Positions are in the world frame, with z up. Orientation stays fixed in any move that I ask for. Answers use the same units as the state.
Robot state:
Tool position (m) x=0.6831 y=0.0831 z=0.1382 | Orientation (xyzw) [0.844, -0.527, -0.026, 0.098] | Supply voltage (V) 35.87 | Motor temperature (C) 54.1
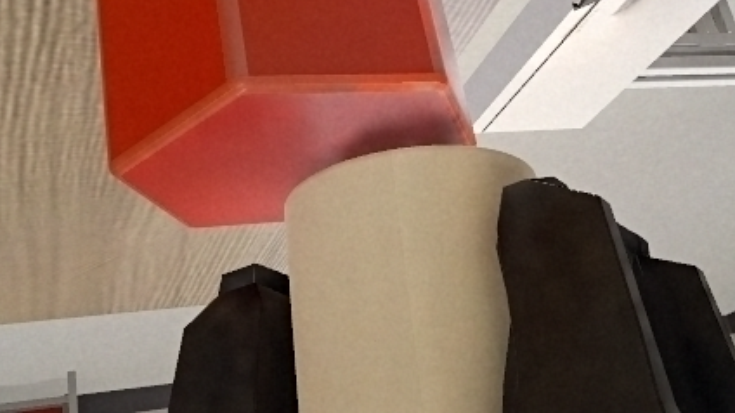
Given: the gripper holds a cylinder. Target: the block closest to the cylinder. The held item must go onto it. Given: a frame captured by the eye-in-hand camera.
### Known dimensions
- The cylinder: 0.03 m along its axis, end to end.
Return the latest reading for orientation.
[0.844, -0.527, -0.026, 0.098]
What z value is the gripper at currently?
0.1382 m
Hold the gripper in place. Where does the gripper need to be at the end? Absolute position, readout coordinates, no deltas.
x=0.6831 y=0.0831 z=0.1382
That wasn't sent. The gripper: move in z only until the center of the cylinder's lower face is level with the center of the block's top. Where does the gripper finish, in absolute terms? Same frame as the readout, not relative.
x=0.6831 y=0.0831 z=0.1326
